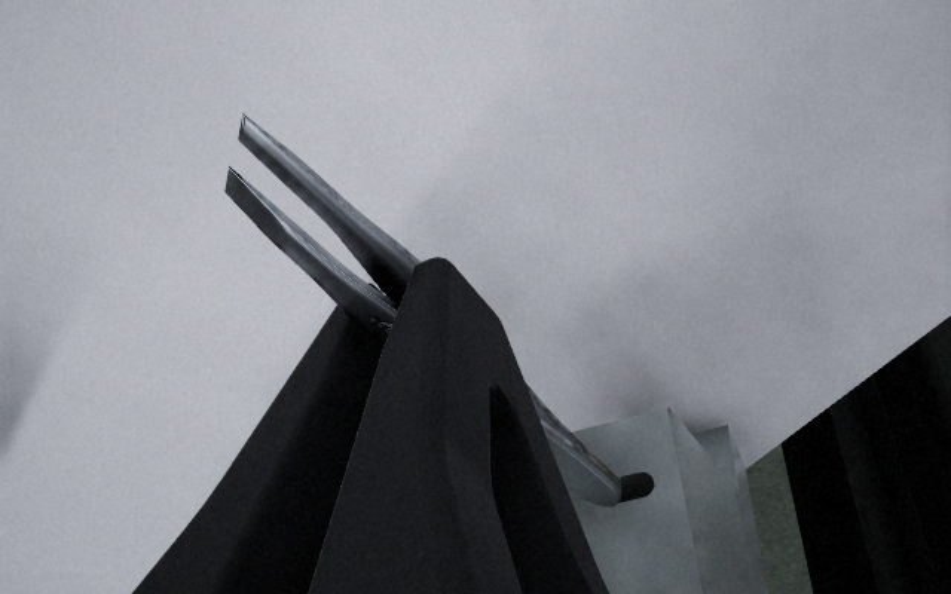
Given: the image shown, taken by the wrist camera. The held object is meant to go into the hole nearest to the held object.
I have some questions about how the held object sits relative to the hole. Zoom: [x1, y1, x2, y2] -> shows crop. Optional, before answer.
[530, 400, 700, 570]
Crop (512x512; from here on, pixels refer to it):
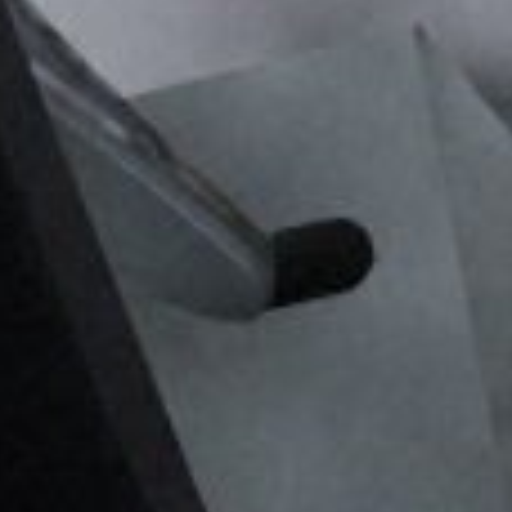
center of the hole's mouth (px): (292, 265)
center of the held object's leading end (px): (245, 307)
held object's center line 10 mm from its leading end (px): (164, 233)
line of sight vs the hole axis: 23°
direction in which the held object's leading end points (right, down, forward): [0.48, 0.50, 0.73]
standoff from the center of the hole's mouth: 1.0 mm
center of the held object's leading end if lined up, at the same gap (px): (285, 260)
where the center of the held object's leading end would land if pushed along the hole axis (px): (252, 312)
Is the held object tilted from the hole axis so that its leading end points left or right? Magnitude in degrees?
4° right
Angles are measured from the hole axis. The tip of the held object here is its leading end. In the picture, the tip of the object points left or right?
right
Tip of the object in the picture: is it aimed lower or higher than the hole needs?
lower
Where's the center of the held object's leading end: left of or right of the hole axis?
left
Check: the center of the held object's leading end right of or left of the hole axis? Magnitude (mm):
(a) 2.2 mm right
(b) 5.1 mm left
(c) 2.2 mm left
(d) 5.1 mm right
c
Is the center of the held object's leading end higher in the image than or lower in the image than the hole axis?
lower
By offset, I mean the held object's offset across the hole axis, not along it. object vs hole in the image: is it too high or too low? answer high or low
low
